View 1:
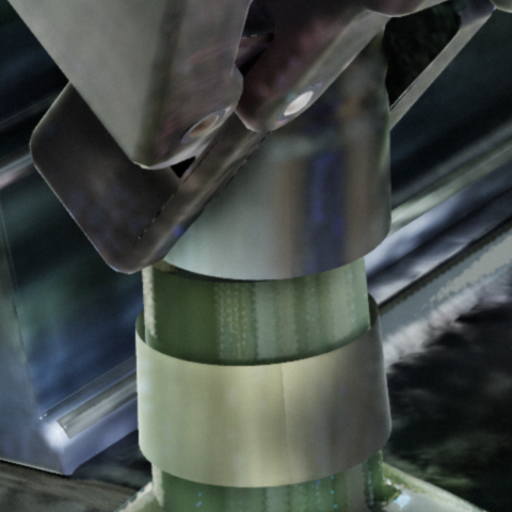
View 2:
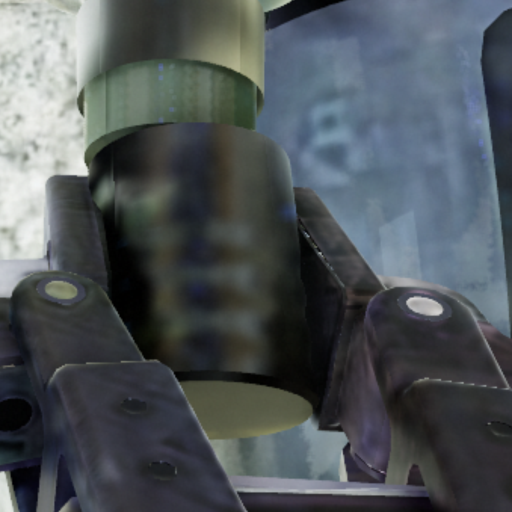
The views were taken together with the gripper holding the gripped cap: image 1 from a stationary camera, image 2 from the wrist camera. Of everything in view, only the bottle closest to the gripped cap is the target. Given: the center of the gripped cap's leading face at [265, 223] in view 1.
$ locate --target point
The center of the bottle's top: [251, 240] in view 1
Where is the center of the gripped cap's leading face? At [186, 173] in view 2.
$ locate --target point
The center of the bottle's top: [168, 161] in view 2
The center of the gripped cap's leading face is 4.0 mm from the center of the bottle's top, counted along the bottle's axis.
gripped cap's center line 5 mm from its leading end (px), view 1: [263, 186]
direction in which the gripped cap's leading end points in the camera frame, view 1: [0.06, 0.90, 0.43]
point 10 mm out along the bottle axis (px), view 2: [168, 218]
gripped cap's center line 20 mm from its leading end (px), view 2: [194, 293]
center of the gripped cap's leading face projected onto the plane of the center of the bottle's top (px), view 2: [186, 150]
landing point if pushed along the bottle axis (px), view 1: [267, 253]

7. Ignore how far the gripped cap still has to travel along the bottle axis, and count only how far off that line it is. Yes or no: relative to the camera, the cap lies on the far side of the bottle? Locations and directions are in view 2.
No

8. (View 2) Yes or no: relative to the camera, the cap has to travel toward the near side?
No

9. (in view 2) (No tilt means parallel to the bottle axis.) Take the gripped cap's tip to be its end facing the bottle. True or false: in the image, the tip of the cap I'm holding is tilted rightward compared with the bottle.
False

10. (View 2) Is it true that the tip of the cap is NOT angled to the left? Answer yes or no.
no

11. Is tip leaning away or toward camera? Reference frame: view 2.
away

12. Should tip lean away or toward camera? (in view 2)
toward

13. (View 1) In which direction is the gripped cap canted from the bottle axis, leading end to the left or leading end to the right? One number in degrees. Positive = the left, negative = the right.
2

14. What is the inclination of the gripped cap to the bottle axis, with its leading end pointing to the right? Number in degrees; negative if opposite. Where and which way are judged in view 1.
-2

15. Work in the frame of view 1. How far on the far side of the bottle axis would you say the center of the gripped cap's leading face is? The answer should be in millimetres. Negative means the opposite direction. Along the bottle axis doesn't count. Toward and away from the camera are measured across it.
-4.7

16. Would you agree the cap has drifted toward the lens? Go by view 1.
Yes

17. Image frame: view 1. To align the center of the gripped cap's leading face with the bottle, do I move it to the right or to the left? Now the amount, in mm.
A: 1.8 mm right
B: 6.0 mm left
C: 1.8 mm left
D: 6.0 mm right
C

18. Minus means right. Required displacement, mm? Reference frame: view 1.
1.8 mm
